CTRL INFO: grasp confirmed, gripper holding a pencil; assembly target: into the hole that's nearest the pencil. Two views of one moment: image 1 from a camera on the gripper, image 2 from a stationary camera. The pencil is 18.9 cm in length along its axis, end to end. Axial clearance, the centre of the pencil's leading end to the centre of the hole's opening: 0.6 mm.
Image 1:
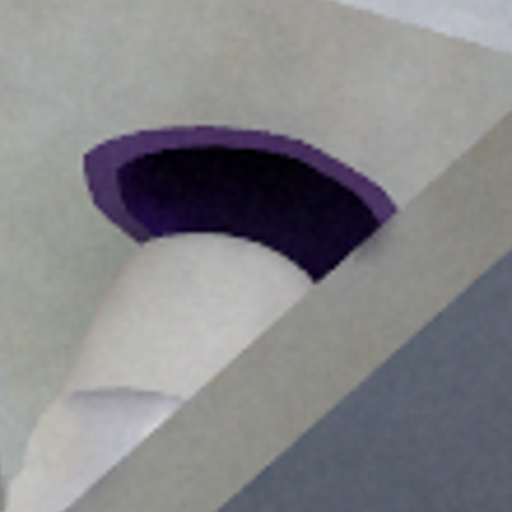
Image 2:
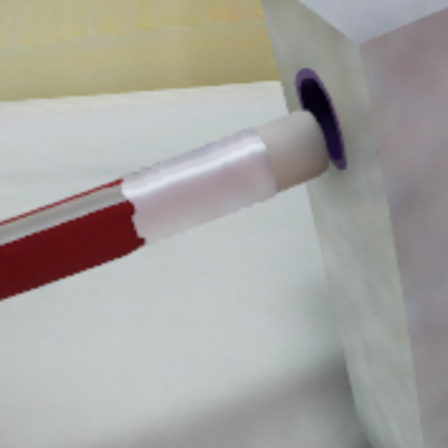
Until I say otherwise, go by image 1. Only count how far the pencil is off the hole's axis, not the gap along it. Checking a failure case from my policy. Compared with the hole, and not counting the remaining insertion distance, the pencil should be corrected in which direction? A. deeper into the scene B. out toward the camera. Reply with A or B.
B
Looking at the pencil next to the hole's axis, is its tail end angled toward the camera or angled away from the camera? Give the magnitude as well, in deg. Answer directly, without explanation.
Toward, 2°
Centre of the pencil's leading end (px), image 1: (240, 287)
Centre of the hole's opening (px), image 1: (265, 230)
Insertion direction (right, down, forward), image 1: [0.37, -0.89, 0.26]
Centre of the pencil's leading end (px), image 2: (316, 137)
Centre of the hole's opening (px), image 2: (320, 116)
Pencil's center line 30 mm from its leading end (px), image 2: (17, 250)
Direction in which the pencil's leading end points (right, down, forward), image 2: [0.93, -0.33, 0.17]
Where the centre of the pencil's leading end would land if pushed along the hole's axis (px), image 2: (322, 135)
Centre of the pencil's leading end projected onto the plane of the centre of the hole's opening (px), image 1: (247, 270)
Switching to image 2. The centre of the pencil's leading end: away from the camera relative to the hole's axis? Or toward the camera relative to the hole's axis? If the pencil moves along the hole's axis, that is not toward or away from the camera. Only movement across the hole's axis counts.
Away
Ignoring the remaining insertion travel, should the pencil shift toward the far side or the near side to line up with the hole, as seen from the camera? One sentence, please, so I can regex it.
It should shift toward the near side.
